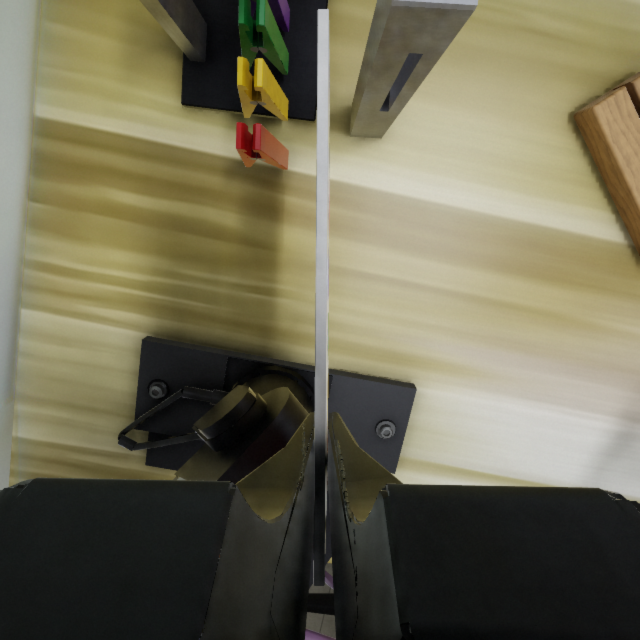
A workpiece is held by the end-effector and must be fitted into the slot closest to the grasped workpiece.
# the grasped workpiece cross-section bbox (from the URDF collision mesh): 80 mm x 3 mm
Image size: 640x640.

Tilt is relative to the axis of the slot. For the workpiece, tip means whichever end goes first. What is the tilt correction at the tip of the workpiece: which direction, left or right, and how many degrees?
Right, 3.8°
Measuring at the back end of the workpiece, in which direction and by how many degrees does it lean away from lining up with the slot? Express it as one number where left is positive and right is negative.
-3.8°
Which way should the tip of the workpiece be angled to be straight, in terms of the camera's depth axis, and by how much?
Toward the camera, 13.0°
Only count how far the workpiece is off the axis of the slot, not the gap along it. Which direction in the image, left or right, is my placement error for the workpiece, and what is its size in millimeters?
Left, 27.3 mm
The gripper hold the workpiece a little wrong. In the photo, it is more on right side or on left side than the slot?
Left side
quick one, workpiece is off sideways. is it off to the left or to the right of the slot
to the left
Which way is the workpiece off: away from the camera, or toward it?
toward
